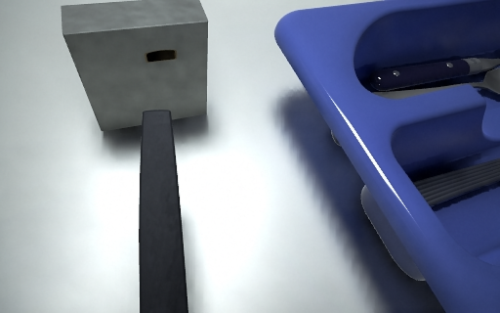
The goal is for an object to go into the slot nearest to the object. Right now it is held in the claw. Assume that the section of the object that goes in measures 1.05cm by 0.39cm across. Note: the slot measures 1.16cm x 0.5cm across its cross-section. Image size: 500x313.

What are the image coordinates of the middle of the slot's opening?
(161, 55)

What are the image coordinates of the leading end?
(156, 110)

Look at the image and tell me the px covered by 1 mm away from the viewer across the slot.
2.0

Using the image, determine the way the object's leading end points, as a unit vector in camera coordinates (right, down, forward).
[-0.14, -0.91, 0.40]

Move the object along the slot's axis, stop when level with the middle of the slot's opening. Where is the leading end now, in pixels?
(142, 50)

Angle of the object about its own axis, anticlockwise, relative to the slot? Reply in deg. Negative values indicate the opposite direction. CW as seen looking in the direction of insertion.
0

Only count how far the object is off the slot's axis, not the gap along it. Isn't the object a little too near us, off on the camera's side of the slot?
Yes

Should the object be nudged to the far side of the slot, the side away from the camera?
Yes

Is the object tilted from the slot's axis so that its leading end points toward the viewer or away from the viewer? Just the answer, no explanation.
toward

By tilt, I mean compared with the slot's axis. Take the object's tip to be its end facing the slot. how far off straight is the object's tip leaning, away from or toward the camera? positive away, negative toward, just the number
-9°

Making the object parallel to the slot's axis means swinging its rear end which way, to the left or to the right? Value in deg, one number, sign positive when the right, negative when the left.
10

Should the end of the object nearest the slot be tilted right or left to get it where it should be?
left
